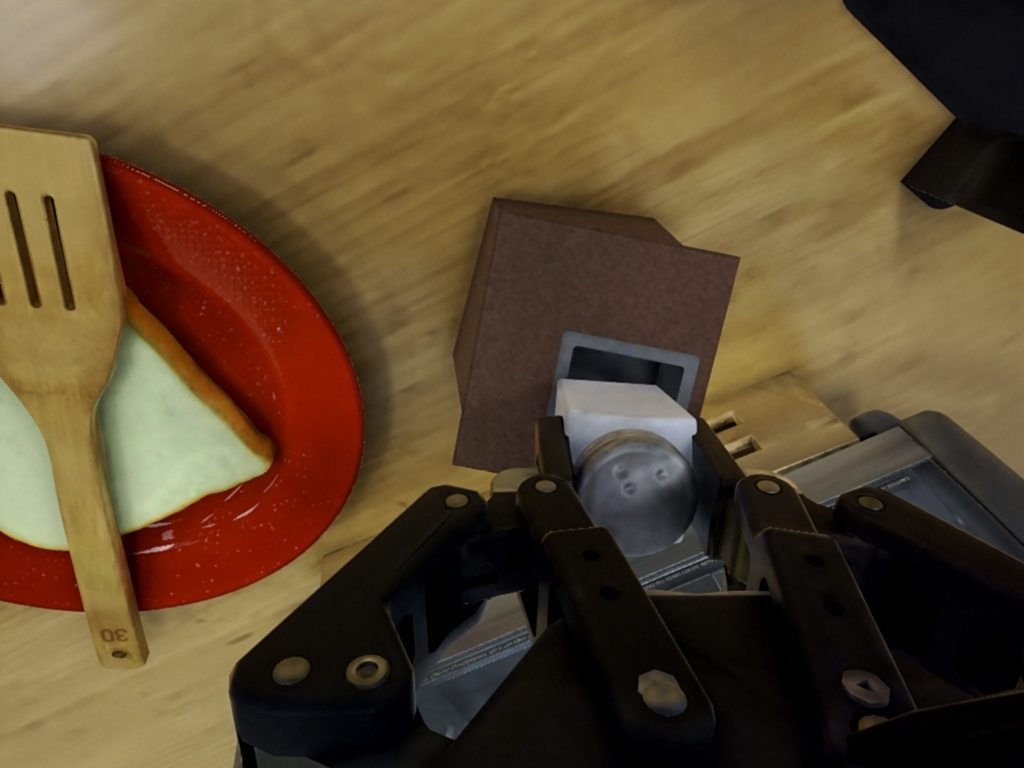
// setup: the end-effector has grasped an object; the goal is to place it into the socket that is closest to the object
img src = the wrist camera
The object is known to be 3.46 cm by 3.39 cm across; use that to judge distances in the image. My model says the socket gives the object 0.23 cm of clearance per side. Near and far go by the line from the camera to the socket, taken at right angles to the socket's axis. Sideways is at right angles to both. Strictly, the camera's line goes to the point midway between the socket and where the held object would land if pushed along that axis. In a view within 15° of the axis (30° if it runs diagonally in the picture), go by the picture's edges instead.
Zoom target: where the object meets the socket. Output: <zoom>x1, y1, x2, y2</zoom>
<zoom>430, 310, 740, 620</zoom>
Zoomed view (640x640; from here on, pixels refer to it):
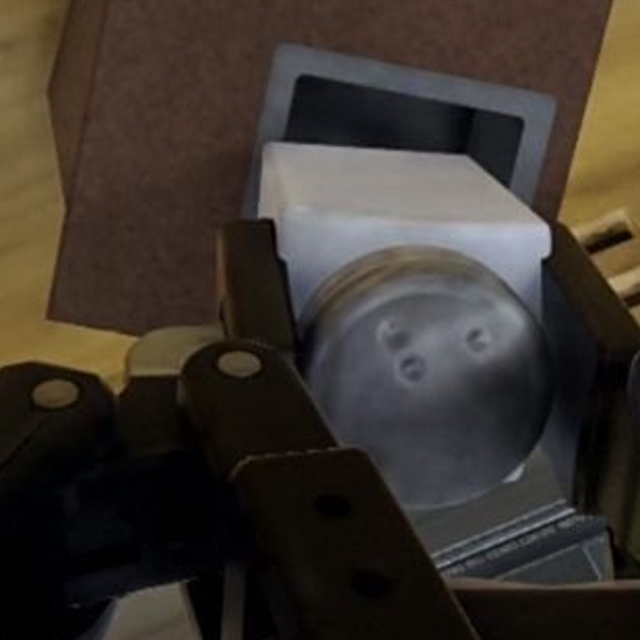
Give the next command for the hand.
Roll the object 7° clockwise, as seen from its back end. Shift the object 7.4 mm right and 3.1 mm closer to the camera. Then guide it straight in.
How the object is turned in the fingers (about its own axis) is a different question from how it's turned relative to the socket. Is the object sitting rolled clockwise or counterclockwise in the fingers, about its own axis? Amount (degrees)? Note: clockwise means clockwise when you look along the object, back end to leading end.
Clockwise, 2°
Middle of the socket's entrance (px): (385, 209)
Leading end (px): (357, 250)
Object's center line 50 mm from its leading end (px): (402, 346)
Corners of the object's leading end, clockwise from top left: (263, 140), (470, 154), (448, 356), (247, 342)
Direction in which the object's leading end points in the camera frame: [0.03, -0.17, 0.98]
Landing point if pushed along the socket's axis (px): (356, 247)
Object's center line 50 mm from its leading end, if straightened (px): (406, 346)
